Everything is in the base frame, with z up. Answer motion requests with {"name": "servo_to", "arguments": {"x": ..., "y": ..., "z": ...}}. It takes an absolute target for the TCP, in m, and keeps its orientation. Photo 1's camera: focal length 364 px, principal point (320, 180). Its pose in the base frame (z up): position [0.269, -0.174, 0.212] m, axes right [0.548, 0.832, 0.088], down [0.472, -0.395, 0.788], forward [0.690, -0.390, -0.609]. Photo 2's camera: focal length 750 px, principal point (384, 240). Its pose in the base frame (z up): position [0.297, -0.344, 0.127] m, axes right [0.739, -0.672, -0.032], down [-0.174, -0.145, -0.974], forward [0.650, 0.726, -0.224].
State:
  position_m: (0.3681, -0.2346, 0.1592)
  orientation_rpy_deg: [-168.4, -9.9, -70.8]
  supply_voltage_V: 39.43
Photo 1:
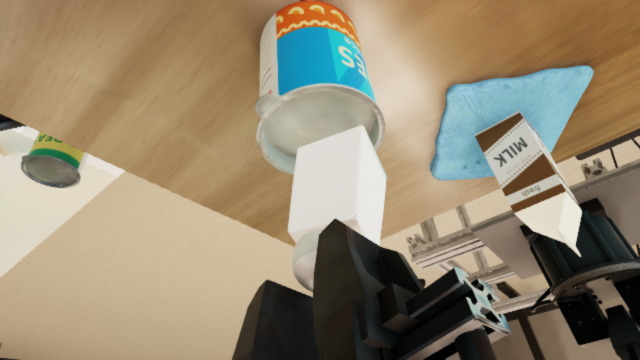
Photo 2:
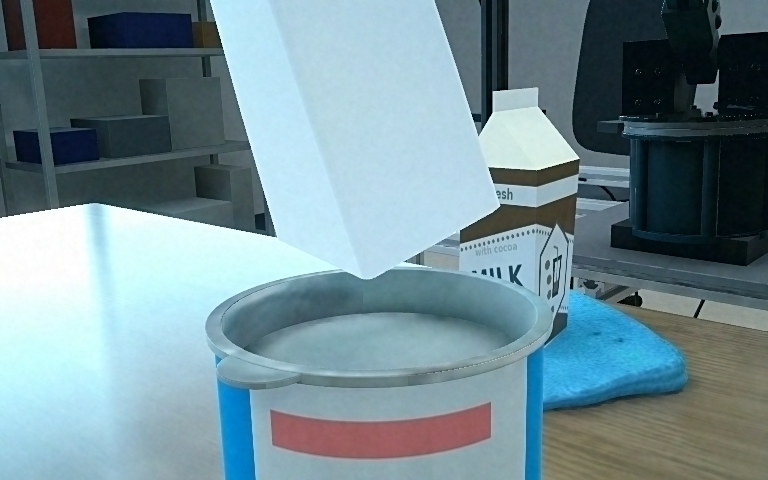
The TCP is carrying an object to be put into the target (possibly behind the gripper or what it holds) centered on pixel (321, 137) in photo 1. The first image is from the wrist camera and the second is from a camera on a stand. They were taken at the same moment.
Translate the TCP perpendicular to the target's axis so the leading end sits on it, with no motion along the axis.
{"name": "servo_to", "arguments": {"x": 0.3612, "y": -0.2403, "z": 0.1592}}

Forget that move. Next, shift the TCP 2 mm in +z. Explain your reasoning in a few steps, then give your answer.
Now at (0.3681, -0.2346, 0.1592)
Move by (0.0000, 0.0000, 0.0020)
x: 0.3681 + 0.0000 = 0.3681
y: -0.2346 + 0.0000 = -0.2346
z: 0.1592 + 0.0020 = 0.1612
Answer: {"name": "servo_to", "arguments": {"x": 0.3681, "y": -0.2346, "z": 0.1612}}
